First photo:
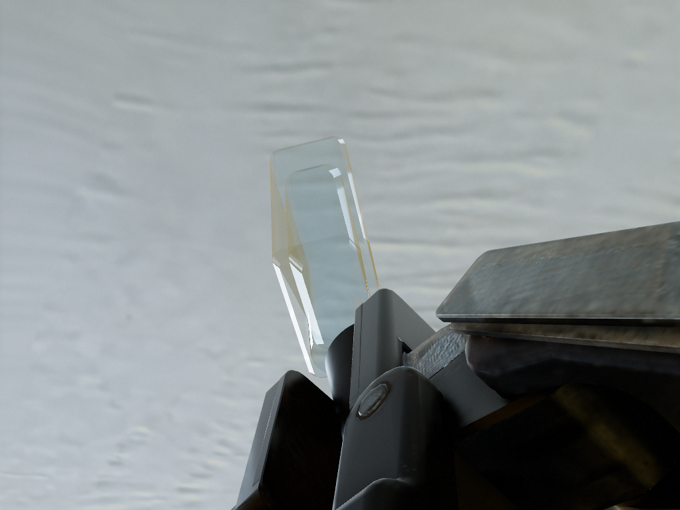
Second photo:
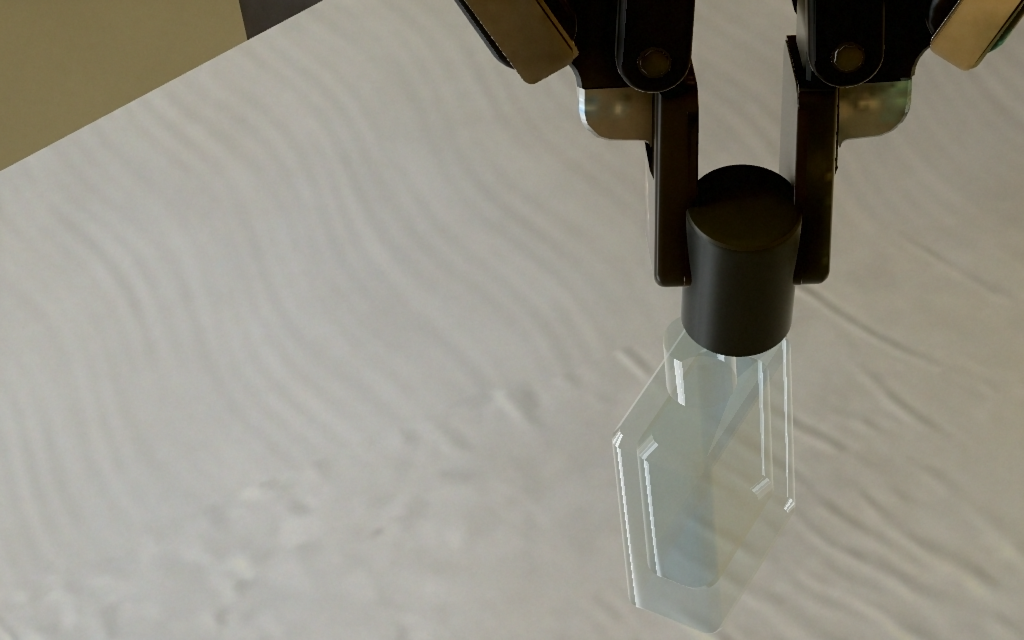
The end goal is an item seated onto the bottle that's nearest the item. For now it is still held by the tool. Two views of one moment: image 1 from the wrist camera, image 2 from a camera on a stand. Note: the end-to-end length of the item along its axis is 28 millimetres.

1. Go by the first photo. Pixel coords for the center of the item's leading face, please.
(375,358)
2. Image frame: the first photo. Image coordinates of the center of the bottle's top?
(342,351)
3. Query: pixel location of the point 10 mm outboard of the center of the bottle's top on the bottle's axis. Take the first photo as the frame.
(346,386)
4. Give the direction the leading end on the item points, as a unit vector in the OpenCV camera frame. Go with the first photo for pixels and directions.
[-0.17, -0.52, 0.84]
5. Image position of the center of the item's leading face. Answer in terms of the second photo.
(736,314)
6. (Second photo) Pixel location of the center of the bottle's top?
(698,338)
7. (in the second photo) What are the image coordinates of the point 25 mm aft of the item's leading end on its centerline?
(743,214)
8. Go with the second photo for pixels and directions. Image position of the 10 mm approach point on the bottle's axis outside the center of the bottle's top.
(696,298)
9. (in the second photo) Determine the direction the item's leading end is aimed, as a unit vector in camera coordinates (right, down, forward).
[0.02, 0.65, 0.76]
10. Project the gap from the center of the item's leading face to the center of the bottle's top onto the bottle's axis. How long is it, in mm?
6.7 mm
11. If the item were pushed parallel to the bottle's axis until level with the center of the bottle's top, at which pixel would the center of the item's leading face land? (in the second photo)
(737,340)
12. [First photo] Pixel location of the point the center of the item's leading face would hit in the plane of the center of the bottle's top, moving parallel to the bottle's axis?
(370,335)
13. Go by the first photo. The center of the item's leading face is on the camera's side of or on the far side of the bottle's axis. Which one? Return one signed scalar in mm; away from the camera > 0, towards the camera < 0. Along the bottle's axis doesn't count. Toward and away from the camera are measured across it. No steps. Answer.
-2.9
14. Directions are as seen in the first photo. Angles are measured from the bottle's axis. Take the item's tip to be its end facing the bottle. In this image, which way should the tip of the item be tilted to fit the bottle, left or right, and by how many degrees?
Right, 5 degrees
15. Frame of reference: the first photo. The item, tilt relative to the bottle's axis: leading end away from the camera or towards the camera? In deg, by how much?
away, 1 deg
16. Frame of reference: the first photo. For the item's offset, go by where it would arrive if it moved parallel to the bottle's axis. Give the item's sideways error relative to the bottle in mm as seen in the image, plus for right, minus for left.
+6.2 mm
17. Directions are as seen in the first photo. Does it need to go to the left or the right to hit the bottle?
left
